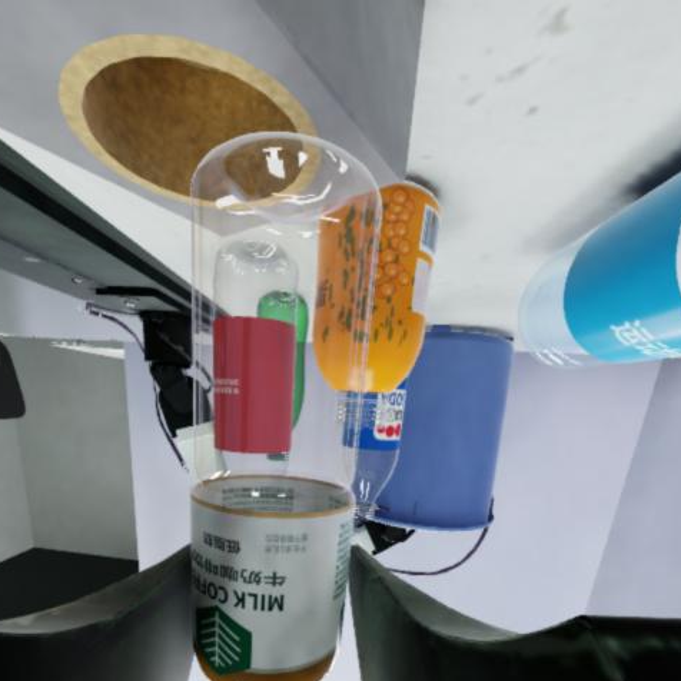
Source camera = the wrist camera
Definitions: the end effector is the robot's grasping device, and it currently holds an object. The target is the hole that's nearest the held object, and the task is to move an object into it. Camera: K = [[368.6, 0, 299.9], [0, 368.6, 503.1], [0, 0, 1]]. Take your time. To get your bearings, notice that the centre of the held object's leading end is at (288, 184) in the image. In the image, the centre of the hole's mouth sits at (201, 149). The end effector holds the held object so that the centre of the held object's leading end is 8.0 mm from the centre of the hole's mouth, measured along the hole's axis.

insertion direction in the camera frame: [0.06, -0.96, -0.27]
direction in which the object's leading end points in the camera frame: [0.06, -0.96, -0.25]
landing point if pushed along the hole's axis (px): (290, 148)
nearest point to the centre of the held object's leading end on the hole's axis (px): (201, 184)

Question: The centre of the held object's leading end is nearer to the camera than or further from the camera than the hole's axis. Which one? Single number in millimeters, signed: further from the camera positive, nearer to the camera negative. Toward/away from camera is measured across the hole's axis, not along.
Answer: -6.4

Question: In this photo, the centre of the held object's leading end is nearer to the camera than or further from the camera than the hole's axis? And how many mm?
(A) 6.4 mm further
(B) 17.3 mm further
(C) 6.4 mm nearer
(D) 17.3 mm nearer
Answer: C

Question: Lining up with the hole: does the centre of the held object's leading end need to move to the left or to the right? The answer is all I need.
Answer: left

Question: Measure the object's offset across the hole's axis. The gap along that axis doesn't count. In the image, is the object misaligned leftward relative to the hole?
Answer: No

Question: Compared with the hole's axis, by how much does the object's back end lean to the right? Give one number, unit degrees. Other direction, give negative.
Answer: -1

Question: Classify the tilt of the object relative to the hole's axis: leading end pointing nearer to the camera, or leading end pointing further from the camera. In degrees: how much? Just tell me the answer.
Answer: 1 degree further

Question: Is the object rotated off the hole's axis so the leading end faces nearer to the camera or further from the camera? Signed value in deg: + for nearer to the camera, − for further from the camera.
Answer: -1
